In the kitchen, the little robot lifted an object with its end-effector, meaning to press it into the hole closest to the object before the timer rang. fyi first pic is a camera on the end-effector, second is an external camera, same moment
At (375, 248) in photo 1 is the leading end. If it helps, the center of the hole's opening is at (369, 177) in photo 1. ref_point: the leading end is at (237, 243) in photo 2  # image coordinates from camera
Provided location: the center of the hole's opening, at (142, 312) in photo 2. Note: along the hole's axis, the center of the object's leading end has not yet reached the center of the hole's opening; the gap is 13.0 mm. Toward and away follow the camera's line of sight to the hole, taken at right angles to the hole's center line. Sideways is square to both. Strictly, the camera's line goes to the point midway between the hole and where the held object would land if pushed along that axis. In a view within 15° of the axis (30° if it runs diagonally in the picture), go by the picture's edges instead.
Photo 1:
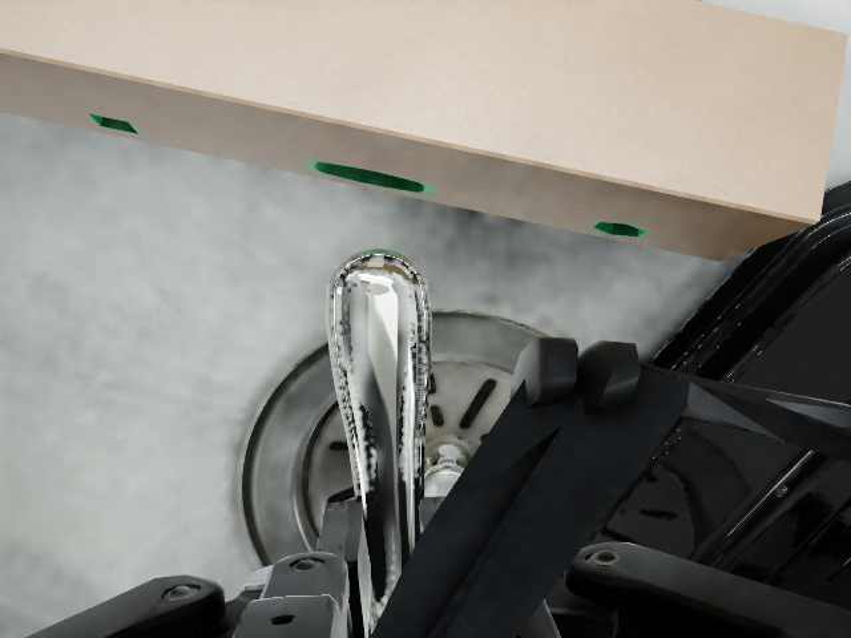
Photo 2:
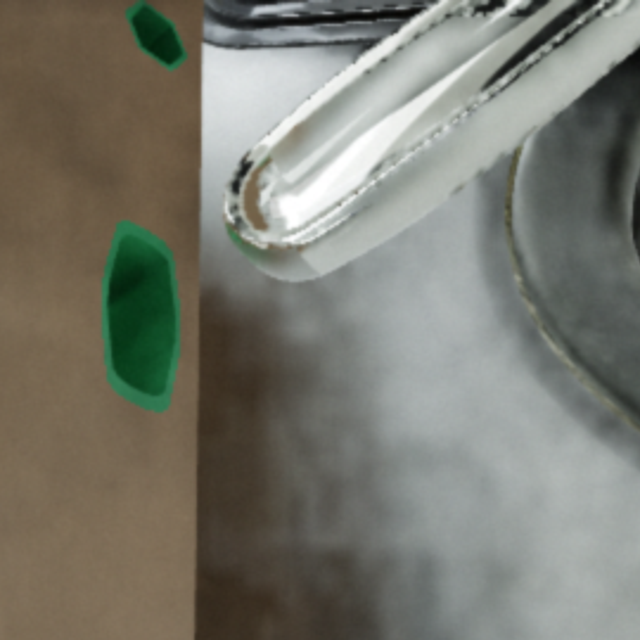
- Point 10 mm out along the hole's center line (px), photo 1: (359, 226)
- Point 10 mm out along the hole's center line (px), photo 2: (201, 273)
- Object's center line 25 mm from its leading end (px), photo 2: (450, 89)
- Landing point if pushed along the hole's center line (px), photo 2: (159, 296)
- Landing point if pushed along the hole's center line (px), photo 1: (388, 184)
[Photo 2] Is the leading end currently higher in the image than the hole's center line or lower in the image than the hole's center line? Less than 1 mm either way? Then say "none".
none
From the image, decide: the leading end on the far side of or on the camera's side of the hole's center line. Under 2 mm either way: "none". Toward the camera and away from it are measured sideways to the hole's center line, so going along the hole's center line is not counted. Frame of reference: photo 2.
Far side
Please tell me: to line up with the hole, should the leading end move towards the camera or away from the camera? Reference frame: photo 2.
Towards
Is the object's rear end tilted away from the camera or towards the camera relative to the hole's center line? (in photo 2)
Away
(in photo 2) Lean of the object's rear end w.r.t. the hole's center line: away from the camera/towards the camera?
Away
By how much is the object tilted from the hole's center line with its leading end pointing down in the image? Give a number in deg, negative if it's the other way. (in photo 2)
2
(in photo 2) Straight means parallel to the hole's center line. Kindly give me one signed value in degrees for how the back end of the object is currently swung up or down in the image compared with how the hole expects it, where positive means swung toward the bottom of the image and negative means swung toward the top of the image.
-2°
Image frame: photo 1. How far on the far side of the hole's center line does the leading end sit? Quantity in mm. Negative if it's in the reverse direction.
2
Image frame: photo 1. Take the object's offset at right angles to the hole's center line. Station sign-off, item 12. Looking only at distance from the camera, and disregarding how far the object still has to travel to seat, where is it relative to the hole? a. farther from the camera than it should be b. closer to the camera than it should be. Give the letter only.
a
